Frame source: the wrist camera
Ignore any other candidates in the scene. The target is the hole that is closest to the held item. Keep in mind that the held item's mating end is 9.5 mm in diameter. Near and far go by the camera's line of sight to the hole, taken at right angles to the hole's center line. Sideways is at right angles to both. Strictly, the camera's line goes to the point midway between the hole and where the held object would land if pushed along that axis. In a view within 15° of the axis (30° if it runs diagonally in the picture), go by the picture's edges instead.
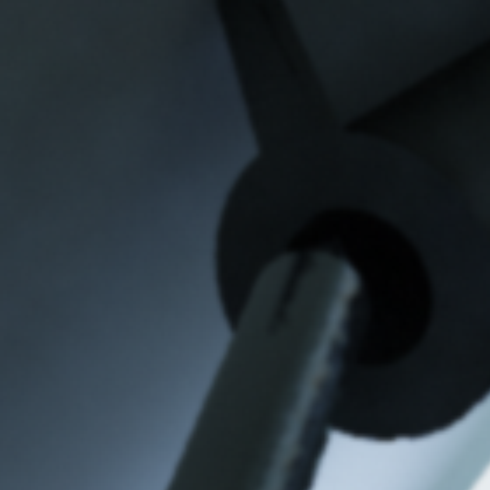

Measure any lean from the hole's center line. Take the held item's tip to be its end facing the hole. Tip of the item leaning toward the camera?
No
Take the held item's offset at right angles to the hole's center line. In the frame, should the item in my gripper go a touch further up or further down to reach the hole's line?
down
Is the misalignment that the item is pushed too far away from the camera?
No
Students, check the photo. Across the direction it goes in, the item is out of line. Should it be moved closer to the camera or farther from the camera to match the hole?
Farther
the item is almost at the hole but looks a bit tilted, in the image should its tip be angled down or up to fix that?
its tip should be angled down.
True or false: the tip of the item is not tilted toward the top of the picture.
False
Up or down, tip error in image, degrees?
Up 15°
